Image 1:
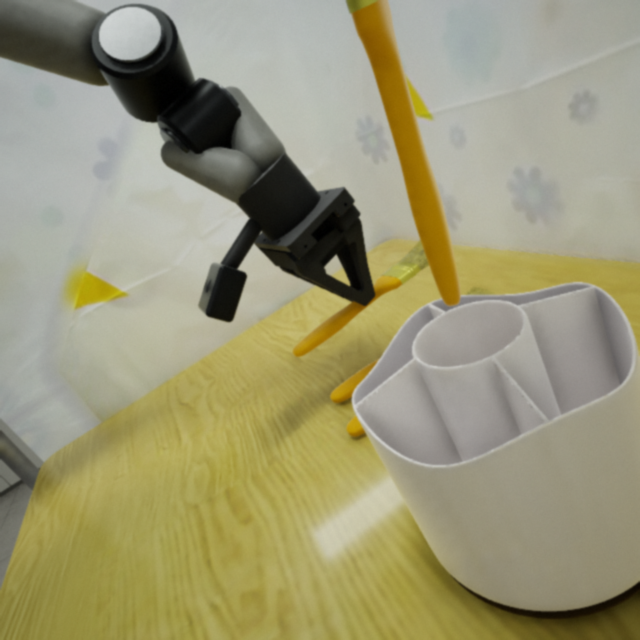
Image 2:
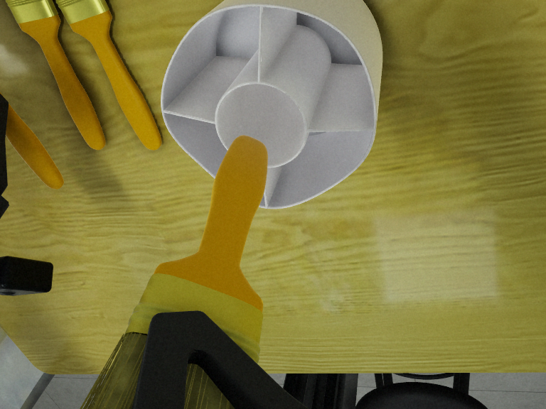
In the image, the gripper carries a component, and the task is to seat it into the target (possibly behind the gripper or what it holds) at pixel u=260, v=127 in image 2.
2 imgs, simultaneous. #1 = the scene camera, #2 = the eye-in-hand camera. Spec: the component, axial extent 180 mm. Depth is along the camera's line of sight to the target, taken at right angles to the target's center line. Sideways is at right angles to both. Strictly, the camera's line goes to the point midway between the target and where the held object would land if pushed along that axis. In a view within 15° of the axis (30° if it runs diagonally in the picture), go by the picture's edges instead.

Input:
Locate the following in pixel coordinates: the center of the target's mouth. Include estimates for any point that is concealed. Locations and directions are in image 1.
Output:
(466, 331)
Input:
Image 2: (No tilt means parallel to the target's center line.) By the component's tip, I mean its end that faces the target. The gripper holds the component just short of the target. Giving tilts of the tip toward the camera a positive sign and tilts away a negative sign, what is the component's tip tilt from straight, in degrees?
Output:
-7°
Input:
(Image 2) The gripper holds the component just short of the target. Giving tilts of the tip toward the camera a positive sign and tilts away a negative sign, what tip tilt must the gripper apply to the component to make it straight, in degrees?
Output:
+7°
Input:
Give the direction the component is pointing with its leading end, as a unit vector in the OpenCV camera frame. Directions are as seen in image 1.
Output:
[0.37, 0.78, 0.50]
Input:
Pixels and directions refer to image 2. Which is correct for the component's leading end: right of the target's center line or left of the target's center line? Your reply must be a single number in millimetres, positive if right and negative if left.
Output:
-0.3
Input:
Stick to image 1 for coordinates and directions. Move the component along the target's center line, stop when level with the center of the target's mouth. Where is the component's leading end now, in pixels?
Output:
(466, 331)
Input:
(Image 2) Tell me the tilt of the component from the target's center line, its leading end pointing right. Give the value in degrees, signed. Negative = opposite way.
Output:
-5
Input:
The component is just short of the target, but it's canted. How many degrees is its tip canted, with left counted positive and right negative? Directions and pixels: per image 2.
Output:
+5°
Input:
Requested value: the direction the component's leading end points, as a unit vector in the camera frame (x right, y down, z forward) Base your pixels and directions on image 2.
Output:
[0.08, -0.53, 0.84]
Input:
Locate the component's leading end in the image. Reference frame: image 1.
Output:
(453, 301)
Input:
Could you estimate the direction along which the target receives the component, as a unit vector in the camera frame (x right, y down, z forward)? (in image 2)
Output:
[0.22, -0.57, 0.79]
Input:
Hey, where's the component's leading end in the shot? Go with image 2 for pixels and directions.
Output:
(252, 141)
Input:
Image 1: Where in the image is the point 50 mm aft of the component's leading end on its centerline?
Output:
(424, 196)
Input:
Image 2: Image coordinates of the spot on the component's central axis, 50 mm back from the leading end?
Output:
(237, 191)
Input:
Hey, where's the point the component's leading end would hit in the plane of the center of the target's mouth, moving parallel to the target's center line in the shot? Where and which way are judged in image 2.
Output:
(259, 127)
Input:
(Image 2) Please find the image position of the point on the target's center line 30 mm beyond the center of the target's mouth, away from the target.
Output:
(245, 154)
